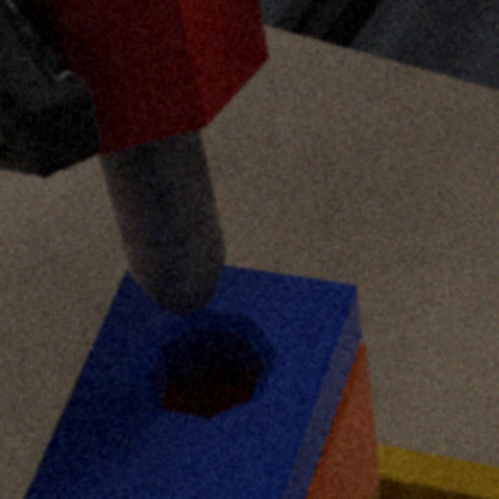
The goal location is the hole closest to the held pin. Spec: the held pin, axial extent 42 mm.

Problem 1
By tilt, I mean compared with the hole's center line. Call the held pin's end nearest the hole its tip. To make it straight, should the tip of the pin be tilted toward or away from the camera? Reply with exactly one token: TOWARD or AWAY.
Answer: AWAY

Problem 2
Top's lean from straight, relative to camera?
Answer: 4° away from the camera.

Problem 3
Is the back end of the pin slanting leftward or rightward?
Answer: It slants leftward.

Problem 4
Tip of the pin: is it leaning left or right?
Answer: Right.
